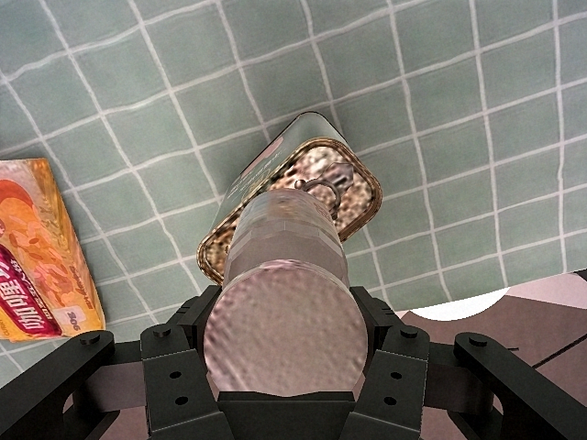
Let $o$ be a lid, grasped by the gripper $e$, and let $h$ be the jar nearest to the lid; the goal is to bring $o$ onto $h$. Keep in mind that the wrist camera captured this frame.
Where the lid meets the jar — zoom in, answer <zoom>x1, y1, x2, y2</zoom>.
<zoom>140, 130, 440, 430</zoom>
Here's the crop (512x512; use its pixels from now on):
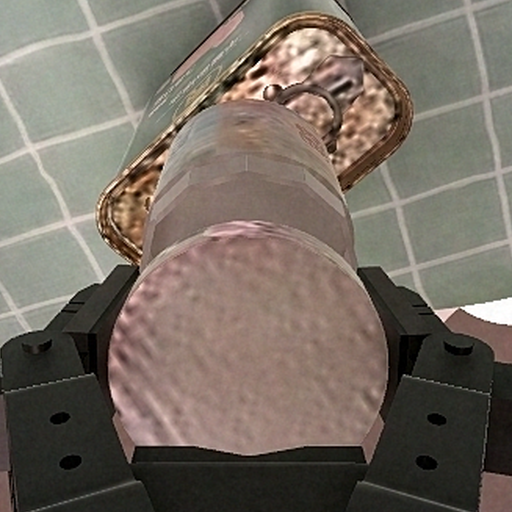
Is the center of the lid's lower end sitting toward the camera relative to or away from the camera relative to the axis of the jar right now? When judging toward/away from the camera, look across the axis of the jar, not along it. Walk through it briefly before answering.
Leading end at (248, 346), jar at (248, 268)
Gap along the axis ≈ 14.1 mm
Pushed straight on, it lands at (248, 303)
Its miss has a component of 34.6 px away from the camera
Scale that way ≈ 3.59 px/mm
Offset = 34.6 / 3.59 = 9.6 mm
Answer: Away
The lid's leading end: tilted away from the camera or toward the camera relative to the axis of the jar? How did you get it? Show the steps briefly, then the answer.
If it were straight, the lid would be seen about 42° from end-on
It's seen about 26° from end-on
Its tail end leans 42 - 26 = 16° toward the camera, so its leading end points away from the camera
Answer: Away
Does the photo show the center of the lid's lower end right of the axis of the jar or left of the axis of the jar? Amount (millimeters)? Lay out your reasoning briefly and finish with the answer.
Leading end at (248, 346), jar at (248, 268)
Gap along the axis ≈ 14.1 mm
Pushed straight on, it lands at (248, 303)
Its miss has a component of 0.7 px left
Scale that way ≈ 4.42 px/mm
Offset = 0.7 / 4.42 = 0.2 mm
Answer: Left, 0.2 mm
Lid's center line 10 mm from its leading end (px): (248, 370)
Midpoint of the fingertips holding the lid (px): (249, 306)
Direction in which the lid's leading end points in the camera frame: [-0.02, -0.16, 0.99]
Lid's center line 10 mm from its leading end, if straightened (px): (249, 382)
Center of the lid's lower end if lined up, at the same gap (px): (249, 309)
